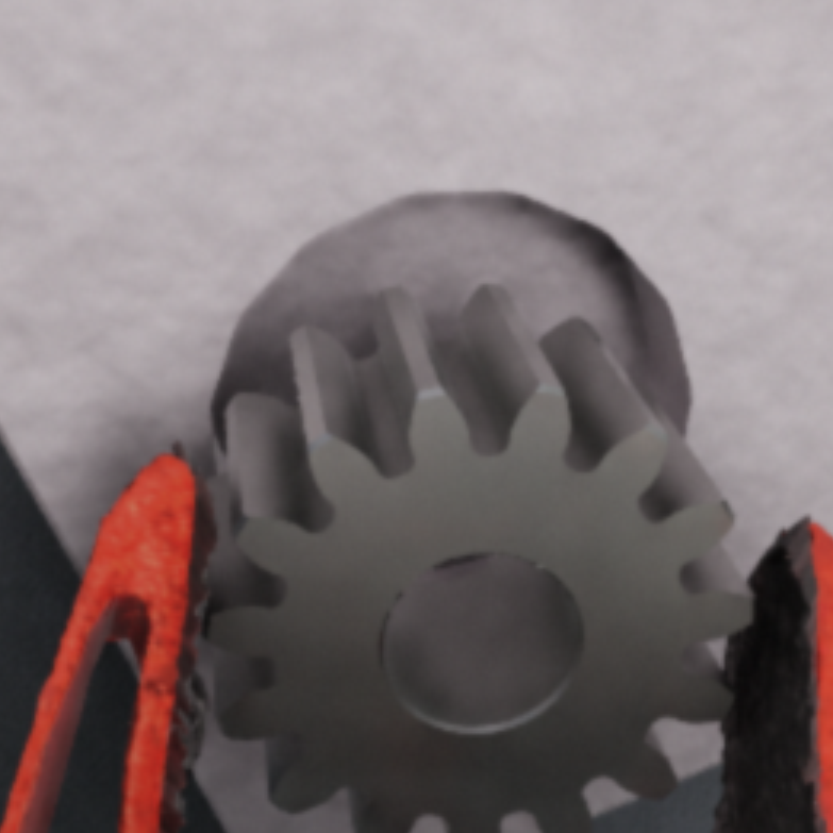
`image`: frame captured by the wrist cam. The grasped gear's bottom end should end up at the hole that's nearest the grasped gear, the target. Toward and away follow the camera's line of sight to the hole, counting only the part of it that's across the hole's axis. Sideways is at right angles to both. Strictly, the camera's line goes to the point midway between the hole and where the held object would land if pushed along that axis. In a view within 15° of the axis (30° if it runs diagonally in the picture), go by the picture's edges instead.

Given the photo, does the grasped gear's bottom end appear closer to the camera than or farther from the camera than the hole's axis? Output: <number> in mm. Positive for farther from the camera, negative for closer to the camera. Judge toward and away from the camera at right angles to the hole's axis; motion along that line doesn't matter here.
3.0
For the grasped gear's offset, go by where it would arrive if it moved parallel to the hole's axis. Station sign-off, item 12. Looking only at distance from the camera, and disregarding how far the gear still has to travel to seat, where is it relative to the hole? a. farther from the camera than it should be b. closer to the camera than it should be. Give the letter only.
a
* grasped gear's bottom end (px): [436, 505]
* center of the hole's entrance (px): [452, 426]
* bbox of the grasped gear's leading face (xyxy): [201, 282, 667, 709]
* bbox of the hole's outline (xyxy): [210, 191, 687, 640]
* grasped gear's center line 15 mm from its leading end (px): [461, 582]
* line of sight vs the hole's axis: 23.8°
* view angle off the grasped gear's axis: 26.0°
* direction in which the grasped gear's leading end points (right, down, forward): [-0.05, -0.38, 0.92]
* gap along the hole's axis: 8.3 mm
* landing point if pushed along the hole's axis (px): [423, 469]
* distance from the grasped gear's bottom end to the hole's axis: 5.0 mm
